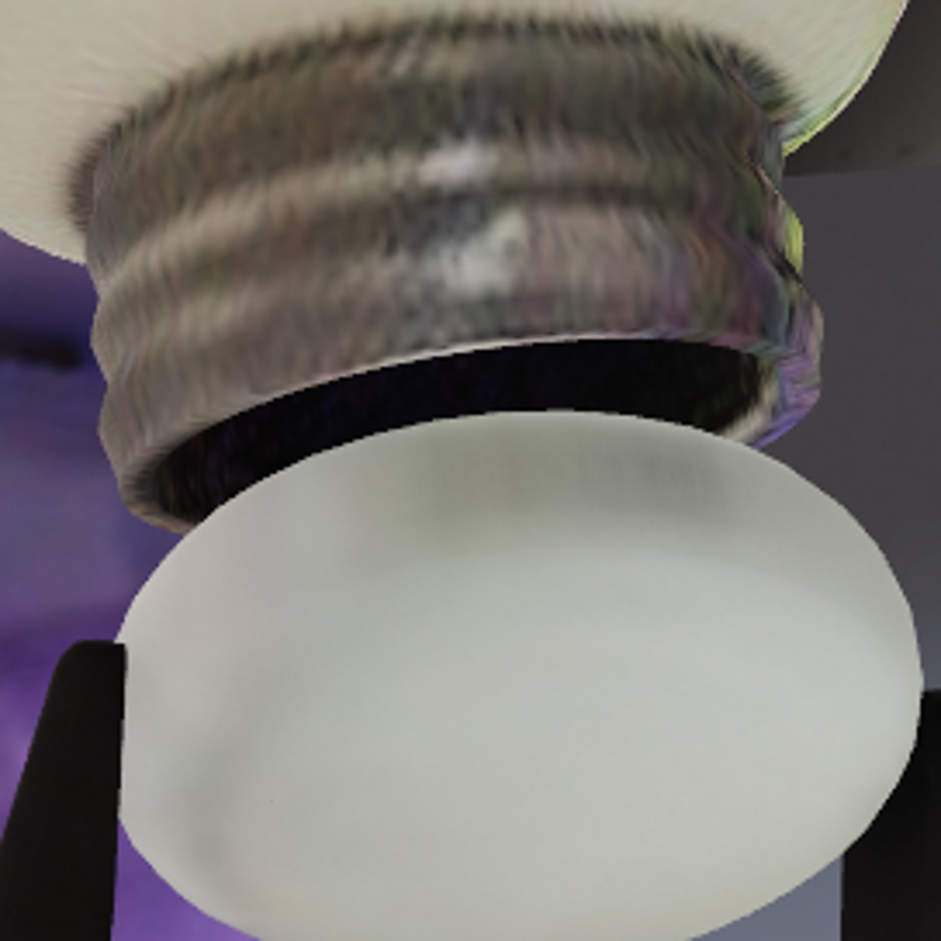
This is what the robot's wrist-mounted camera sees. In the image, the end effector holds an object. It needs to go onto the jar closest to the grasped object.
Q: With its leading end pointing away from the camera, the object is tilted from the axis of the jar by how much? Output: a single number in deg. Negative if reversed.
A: +22
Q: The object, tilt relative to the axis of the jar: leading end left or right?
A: right
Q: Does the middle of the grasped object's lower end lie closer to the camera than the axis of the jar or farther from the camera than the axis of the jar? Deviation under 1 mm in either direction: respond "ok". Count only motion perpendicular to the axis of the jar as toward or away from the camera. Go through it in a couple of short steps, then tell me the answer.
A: Leading end at (505, 616), jar at (476, 451)
Gap along the axis ≈ 11.3 mm
Pushed straight on, it lands at (479, 450)
Its miss has a component of 0.4 px closer to the camera
Scale that way ≈ 3.95 px/mm
Offset = 0.4 / 3.95 = 0.1 mm
Answer: ok
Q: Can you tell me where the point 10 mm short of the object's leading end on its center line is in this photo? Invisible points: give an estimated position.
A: (518, 754)
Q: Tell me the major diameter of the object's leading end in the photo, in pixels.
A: 703
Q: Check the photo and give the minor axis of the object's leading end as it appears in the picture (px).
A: 393
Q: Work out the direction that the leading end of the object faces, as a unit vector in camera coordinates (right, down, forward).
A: [-0.09, -0.71, 0.70]
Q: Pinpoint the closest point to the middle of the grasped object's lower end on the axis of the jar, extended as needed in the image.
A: (502, 617)
